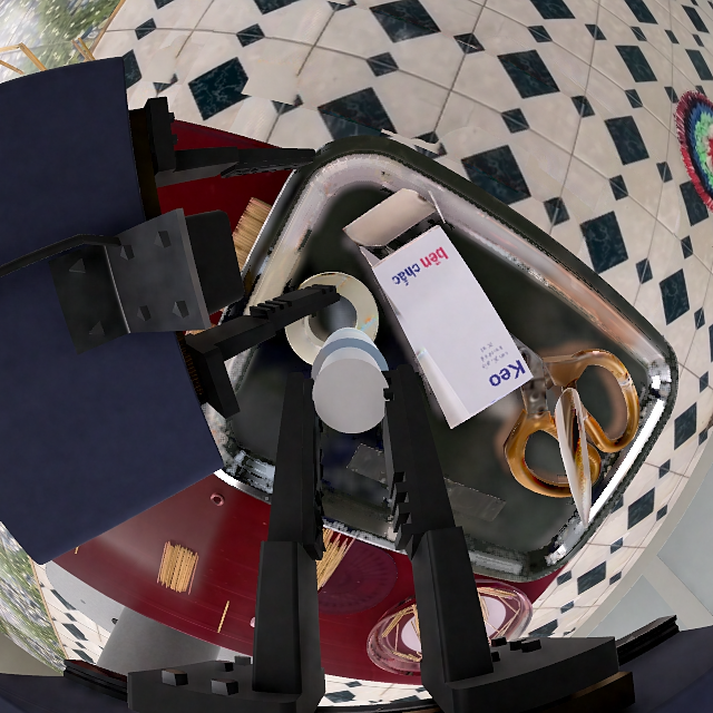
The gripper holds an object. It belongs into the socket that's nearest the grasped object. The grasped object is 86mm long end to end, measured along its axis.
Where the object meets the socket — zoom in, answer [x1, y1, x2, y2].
[240, 250, 420, 430]
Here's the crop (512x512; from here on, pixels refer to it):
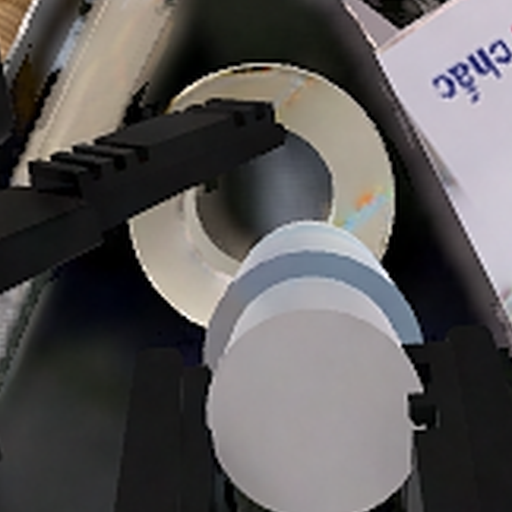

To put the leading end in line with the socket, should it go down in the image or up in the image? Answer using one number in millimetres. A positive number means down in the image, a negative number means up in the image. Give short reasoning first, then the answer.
Leading end at [311, 287], socket at [259, 204]
Gap along the axis ≈ 20.0 mm
Pushed straight in, it lands at [310, 264]
Its miss has a component of 60.3 px down in the image
Scale that way ≈ 5.62 px/mm
Offset = 60.3 / 5.62 = 10.7 mm
Final answer: -10.7

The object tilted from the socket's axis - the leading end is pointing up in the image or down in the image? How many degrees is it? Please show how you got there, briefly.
Leading end at [311, 287]
50 mm back along its center line: [313, 339]
If it were straight, that would be at [315, 380]
The difference has a component of 41.0 px up in the image
At about 8.76 px/mm, that's 41.0 / 8.76 = 4.7 mm
Its back end leans asin(4.7 / 50) = 5° that way, so its leading end points down in the image
Final answer: 5 degrees down
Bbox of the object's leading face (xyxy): [244, 220, 377, 353]
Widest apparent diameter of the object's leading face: 135 px
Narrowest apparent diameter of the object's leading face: 130 px
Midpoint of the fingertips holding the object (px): [317, 403]
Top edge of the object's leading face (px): [311, 219]
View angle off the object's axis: 7 degrees
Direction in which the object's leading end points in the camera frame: [-0.02, -0.13, 0.99]
